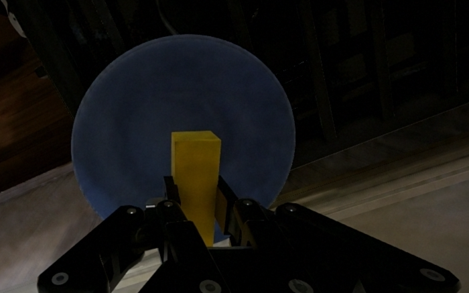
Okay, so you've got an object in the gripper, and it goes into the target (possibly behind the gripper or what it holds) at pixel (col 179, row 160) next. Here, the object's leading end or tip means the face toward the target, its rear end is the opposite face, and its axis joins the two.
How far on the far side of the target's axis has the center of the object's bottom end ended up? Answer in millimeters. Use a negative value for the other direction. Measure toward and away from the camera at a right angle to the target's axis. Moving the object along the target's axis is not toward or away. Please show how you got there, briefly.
Leading end at (189, 187), target at (179, 160)
Gap along the axis ≈ 20.0 mm
Pushed straight in, it lands at (186, 176)
Its miss has a component of 17.7 px away from the camera
Scale that way ≈ 1.19 px/mm
Offset = 17.7 / 1.19 = 14.9 mm
=> 14.9
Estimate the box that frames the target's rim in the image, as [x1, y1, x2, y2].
[74, 39, 292, 247]
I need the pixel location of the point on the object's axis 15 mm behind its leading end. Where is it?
(192, 196)
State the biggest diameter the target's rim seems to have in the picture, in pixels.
221
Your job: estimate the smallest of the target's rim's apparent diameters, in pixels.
206
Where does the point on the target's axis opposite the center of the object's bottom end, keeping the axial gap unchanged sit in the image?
(182, 169)
